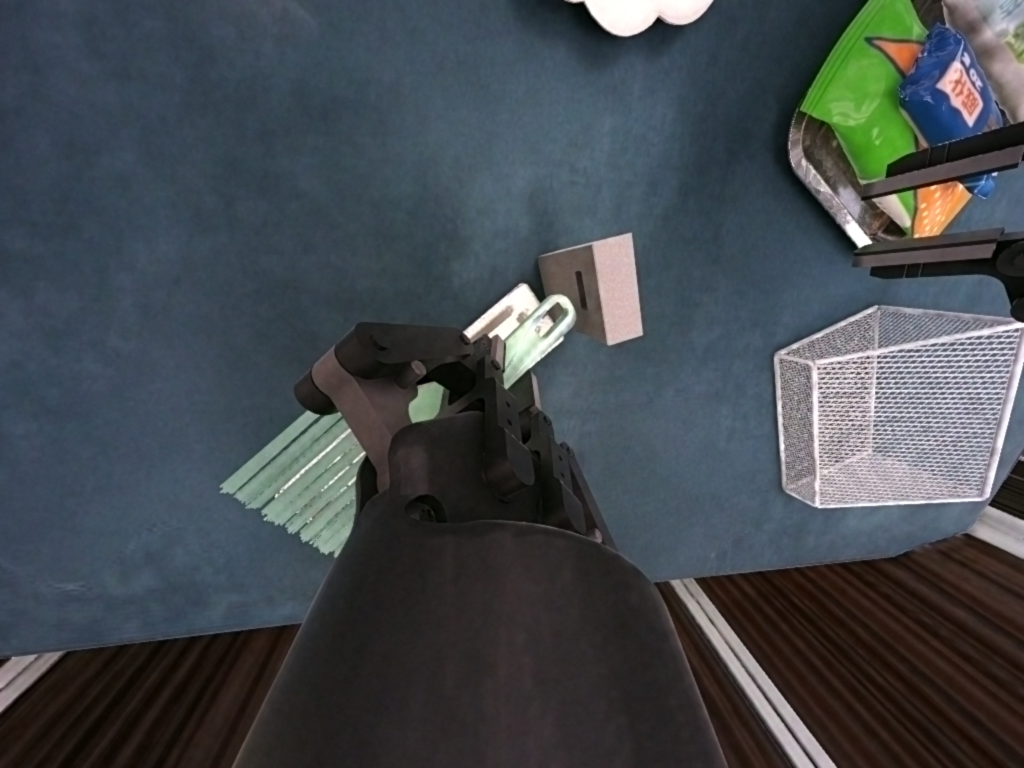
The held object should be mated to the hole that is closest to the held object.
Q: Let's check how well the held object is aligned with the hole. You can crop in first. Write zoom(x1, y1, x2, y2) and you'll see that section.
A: zoom(440, 200, 610, 370)
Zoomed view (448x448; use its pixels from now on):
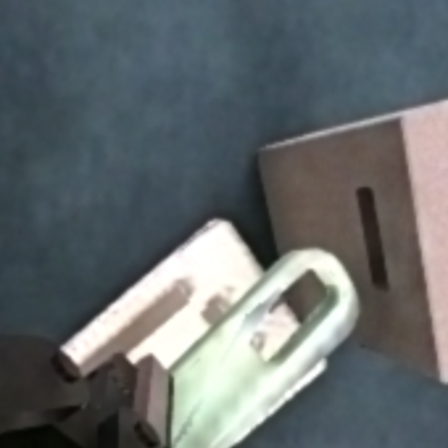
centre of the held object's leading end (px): [339, 271]
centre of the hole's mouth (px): [372, 240]
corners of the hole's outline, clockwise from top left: [355, 187], [372, 187], [390, 292], [373, 288]
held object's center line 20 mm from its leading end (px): [274, 332]
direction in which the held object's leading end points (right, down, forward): [0.72, -0.69, 0.05]
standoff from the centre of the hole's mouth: 9.4 mm
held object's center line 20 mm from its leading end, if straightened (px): [254, 296]
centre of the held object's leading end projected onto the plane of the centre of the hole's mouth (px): [378, 259]
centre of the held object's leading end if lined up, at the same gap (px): [333, 251]

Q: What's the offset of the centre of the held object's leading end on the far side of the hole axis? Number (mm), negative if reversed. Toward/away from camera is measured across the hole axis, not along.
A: -0.9
